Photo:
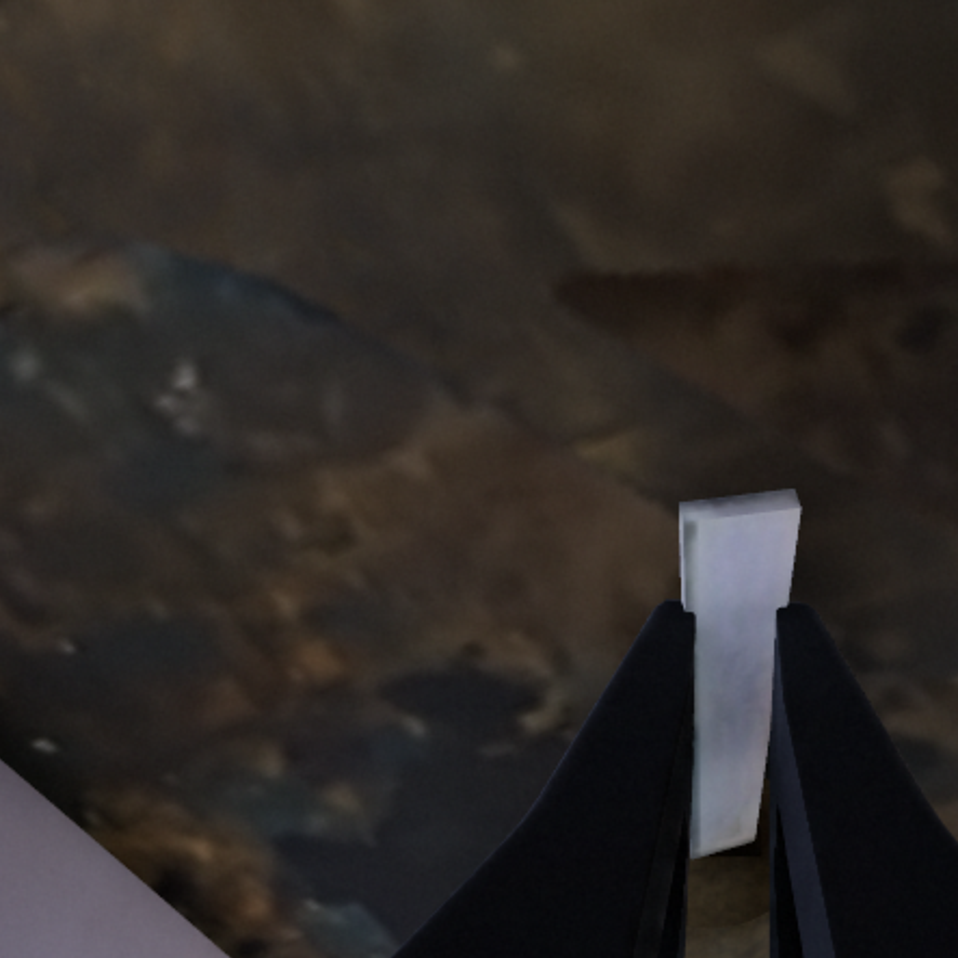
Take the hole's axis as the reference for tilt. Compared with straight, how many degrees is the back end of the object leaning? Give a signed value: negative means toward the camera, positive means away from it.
-1.7°
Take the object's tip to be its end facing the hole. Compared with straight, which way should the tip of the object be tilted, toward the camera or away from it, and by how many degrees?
Toward the camera, 1.7°
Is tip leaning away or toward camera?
away
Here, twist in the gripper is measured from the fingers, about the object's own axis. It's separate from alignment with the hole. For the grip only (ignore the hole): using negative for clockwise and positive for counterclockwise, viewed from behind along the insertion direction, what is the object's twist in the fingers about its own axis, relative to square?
11.3°
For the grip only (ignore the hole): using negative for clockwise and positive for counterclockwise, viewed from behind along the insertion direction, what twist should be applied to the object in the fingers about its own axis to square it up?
-11.3°
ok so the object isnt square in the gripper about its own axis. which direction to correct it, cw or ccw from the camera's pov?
cw
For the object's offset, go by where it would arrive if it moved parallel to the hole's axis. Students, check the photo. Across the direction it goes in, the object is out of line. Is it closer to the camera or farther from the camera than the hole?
Closer
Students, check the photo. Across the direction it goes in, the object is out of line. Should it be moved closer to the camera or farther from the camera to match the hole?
Farther
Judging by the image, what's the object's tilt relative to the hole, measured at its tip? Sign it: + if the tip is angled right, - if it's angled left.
-3.2°
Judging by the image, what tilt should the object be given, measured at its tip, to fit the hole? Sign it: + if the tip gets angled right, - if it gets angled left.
3.2°
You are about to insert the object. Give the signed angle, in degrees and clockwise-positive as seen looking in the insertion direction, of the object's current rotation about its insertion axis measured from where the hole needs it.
-11.8°
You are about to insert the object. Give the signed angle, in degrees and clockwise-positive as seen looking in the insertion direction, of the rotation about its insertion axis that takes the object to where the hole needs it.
+11.8°
